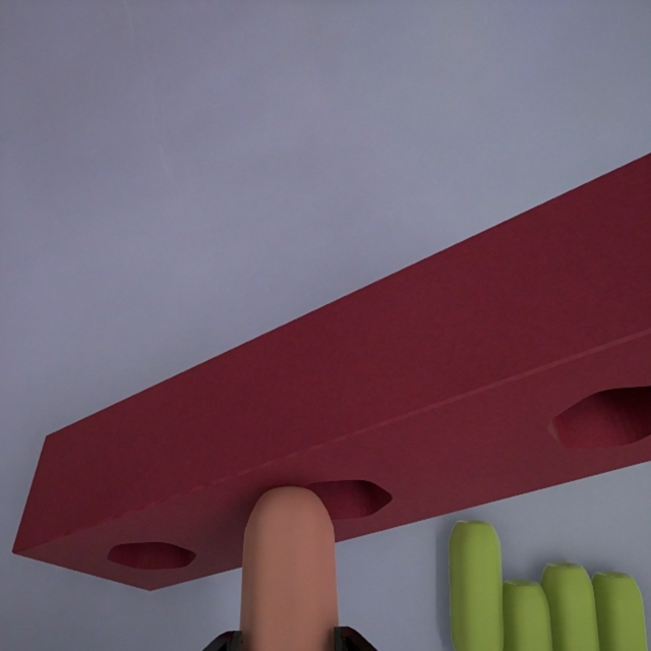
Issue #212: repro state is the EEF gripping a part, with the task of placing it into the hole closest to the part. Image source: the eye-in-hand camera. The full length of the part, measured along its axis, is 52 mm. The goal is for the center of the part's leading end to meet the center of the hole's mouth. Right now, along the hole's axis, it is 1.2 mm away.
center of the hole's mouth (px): (339, 501)
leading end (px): (289, 497)
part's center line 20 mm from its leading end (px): (289, 584)
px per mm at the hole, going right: 4.0
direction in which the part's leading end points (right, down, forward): [-0.04, -0.76, 0.64]
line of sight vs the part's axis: 66°
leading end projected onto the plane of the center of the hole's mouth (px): (289, 492)
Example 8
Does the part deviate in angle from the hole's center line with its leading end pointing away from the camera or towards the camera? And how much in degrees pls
1° away
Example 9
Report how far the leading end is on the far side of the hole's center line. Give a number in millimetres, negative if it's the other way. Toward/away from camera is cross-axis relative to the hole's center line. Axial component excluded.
-6.5
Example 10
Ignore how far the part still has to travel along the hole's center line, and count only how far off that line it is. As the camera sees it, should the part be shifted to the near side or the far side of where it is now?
the far side
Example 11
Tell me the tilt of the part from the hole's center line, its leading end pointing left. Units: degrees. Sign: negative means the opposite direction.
0
